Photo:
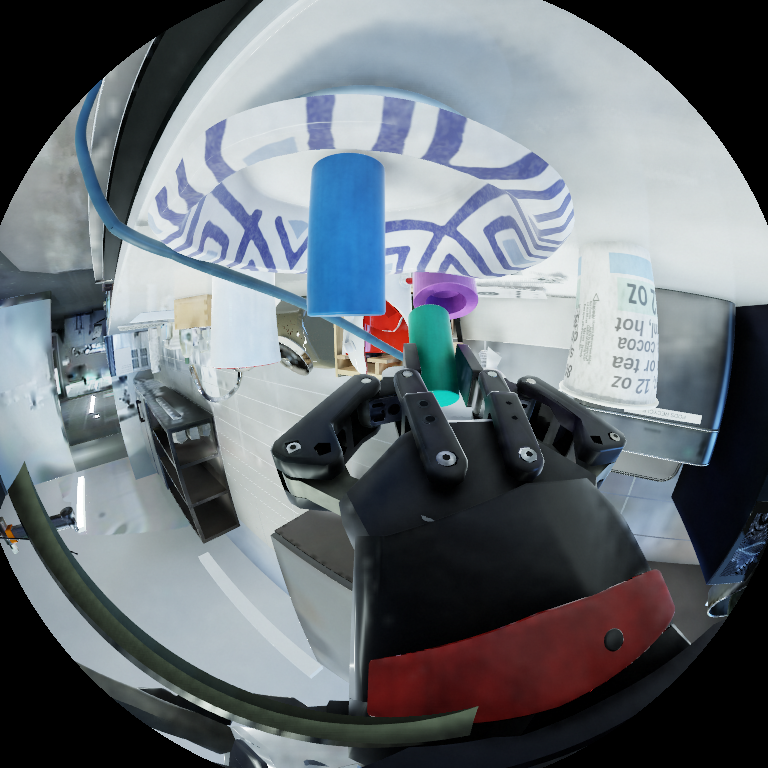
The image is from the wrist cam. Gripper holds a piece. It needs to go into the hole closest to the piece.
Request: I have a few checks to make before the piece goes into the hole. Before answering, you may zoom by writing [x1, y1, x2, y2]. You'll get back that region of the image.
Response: [350, 210, 560, 420]
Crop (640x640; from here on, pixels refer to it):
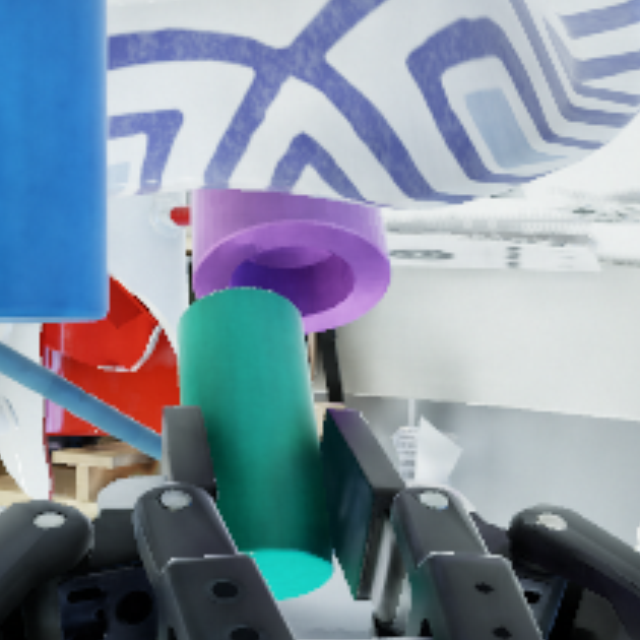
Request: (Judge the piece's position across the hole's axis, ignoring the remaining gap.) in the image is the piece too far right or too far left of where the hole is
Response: too far left
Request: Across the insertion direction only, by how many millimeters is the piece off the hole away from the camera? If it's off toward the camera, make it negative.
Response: -3.7 mm
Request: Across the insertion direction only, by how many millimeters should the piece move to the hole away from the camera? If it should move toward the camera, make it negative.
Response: +3.7 mm
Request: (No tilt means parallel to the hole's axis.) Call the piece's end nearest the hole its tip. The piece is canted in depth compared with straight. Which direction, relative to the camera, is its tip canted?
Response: Away from the camera
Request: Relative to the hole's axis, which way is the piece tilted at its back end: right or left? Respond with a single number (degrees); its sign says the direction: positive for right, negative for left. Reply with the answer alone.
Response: 3
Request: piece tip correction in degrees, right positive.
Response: 3
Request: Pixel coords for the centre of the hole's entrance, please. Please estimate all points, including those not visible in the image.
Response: [292, 283]
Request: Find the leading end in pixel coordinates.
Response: [239, 325]
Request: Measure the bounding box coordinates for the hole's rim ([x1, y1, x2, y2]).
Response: [229, 246, 355, 317]
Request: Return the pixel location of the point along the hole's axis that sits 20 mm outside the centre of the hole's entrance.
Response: [298, 357]
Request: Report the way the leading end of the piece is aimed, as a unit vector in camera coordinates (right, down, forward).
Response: [0.00, -0.91, 0.41]
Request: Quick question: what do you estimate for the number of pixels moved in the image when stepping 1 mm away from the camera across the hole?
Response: 2.4
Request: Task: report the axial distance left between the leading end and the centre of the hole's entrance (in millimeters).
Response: 13.2 mm
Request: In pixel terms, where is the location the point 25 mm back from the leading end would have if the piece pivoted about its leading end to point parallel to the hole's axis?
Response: [242, 426]
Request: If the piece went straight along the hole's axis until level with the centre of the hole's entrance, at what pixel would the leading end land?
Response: [237, 277]
